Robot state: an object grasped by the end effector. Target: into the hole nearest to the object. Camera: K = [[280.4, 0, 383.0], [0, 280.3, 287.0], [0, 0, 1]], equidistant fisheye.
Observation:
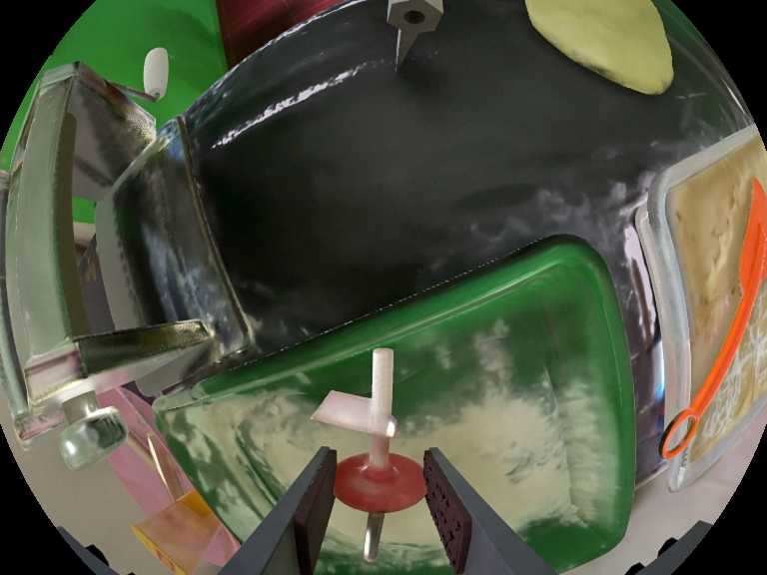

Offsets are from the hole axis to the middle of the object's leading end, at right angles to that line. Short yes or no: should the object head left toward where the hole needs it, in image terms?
No
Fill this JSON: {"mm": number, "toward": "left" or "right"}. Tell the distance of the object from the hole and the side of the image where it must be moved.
{"mm": 5.9, "toward": "right"}
